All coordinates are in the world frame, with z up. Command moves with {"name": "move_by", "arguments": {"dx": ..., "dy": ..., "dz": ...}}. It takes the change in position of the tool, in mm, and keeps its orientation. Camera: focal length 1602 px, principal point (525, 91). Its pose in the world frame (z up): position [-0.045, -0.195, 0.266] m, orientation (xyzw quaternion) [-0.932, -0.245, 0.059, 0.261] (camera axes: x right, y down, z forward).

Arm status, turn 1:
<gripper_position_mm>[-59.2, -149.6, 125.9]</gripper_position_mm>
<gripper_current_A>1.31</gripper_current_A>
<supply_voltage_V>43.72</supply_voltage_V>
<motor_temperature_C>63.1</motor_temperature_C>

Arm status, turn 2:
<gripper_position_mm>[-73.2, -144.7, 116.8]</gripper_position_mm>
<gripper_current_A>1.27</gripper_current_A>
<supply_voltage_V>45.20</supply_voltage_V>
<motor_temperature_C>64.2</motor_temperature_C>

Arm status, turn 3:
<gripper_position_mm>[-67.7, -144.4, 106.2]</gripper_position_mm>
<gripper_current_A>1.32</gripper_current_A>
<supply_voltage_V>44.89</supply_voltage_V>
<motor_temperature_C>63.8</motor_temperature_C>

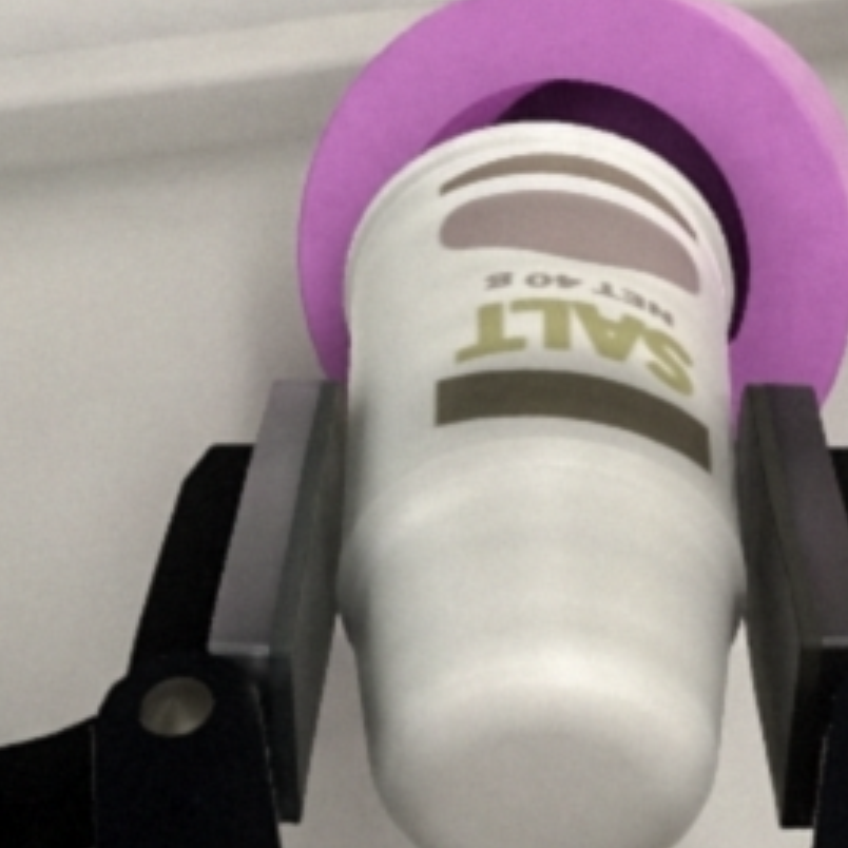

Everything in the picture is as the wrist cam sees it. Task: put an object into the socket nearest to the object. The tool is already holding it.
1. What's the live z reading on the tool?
106.2 mm
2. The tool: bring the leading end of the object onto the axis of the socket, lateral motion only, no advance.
{"name": "move_by", "arguments": {"dx": -0.2, "dy": 0.7, "dz": 0.5}}
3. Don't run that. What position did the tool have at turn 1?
[-59.2, -149.6, 125.9]
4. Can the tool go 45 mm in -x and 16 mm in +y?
{"name": "move_by", "arguments": {"dx": -45.0, "dy": 16.0, "dz": 0.0}}
